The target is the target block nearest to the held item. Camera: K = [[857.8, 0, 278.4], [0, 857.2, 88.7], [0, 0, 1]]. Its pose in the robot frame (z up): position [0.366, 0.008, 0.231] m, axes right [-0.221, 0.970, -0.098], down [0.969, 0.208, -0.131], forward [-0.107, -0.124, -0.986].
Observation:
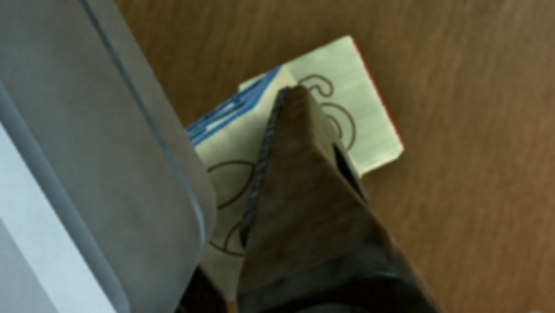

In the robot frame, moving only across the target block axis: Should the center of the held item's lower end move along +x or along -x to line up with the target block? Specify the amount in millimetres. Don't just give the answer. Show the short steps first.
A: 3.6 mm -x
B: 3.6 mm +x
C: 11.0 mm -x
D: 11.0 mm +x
Move right ≈ 10.4 mm, along [-0.22, 0.97, 0.00]
Move toward the bottom of the picture ≈ -9.0 mm, along [0.97, 0.22, 0.00]
x: 10.4 × -0.22 + -9.0 × 0.97 = -11.0 mm
Final answer: C
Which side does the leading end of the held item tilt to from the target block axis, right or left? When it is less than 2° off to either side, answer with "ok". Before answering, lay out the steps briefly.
Leading end at [269, 153]
30 mm back along its center line: [240, 209]
If it were straight, that would be at [251, 144]
The difference has a component of 13.0 px left
At about 5.33 px/mm, that's 13.0 / 5.33 = 2.4 mm
Its top leans asin(2.4 / 30) = 5° that way, so its leading end points right
Final answer: right
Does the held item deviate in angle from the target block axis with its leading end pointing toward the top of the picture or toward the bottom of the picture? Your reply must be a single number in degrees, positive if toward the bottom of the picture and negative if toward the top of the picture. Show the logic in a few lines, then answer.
Leading end at [269, 153]
30 mm back along its center line: [240, 209]
If it were straight, that would be at [251, 144]
The difference has a component of 64.4 px toward the bottom of the picture
At about 5.4 px/mm, that's 64.4 / 5.4 = 11.9 mm
Its top leans asin(11.9 / 30) = 23° that way, so its leading end points toward the top of the picture
Final answer: -23
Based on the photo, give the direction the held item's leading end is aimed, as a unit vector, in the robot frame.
[-0.41, -0.01, -0.91]
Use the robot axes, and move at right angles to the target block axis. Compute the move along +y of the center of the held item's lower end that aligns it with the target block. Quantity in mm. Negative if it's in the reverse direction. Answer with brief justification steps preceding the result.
Move right ≈ 10.4 mm, along [-0.22, 0.97, 0.00]
Move toward the bottom of the picture ≈ -9.0 mm, along [0.97, 0.22, 0.00]
y: 10.4 × 0.97 + -9.0 × 0.22 = 8.1 mm
Final answer: +8.1
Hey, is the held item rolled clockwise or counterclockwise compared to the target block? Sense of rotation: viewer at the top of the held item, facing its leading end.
counterclockwise
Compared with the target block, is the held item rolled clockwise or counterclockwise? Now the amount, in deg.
counterclockwise, 9°
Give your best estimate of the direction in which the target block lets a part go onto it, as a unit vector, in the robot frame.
[0.00, 0.00, -1.00]
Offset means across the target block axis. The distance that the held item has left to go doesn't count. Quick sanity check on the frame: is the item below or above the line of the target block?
Below
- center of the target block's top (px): [319, 117]
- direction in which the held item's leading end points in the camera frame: [0.17, -0.28, 0.95]
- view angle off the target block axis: 6°
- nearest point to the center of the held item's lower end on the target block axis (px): [316, 112]
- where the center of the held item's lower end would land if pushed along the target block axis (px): [274, 156]
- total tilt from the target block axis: 24°
